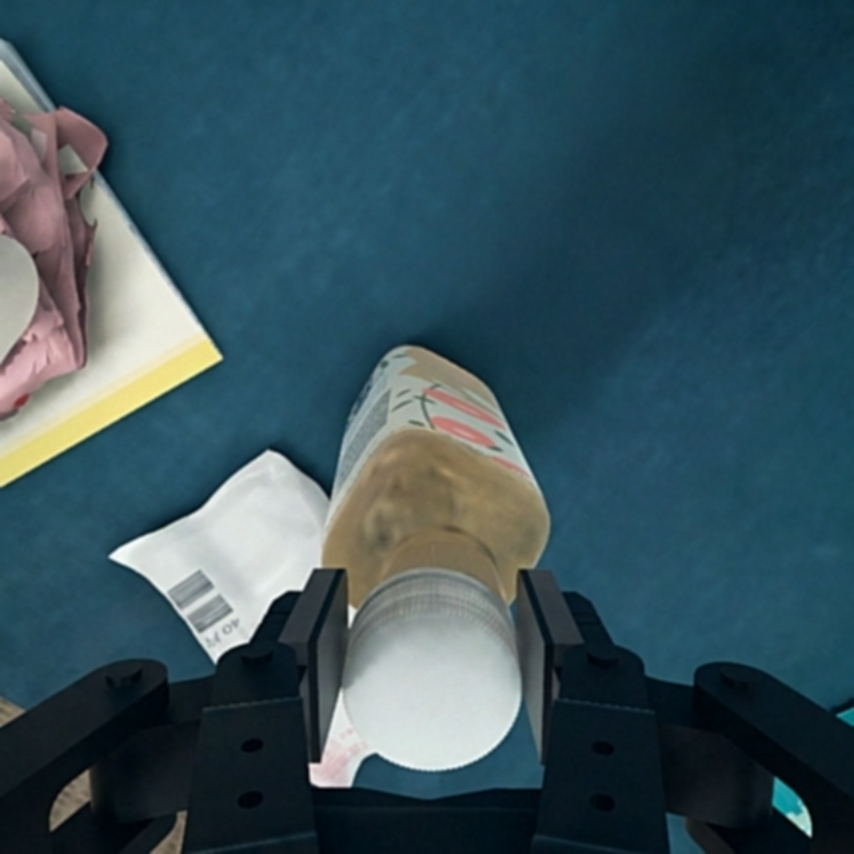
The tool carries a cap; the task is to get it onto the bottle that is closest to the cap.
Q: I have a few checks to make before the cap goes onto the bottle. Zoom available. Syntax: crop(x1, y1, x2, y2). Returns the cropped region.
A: crop(330, 510, 620, 800)
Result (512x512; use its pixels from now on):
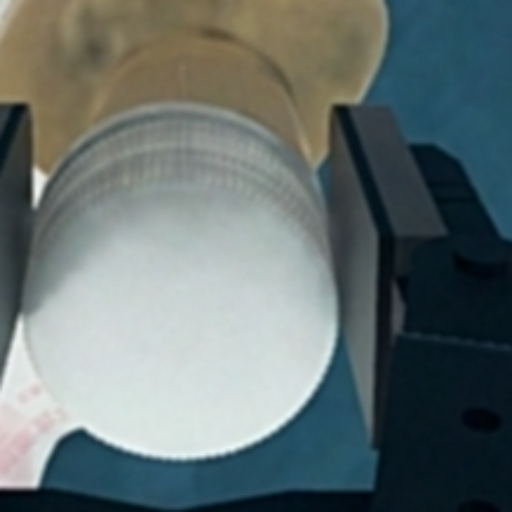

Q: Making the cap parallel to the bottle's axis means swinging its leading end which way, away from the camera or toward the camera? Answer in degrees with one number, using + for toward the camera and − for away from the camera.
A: 6

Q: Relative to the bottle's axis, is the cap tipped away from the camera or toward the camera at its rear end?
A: Toward

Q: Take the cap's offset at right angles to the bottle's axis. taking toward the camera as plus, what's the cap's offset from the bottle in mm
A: +2.7 mm

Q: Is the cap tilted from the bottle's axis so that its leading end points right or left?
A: Right

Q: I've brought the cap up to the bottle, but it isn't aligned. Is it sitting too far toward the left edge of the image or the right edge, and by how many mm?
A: The left edge, 3.4 mm
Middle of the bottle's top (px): (203, 213)
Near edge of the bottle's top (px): (193, 107)
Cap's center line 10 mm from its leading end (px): (180, 282)
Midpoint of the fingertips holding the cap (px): (179, 198)
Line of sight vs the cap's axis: 29°
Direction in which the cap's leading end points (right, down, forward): [0.01, -0.20, 0.98]
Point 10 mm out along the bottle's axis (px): (208, 258)

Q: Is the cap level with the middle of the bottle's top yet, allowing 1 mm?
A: No
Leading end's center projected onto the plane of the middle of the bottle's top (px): (176, 198)
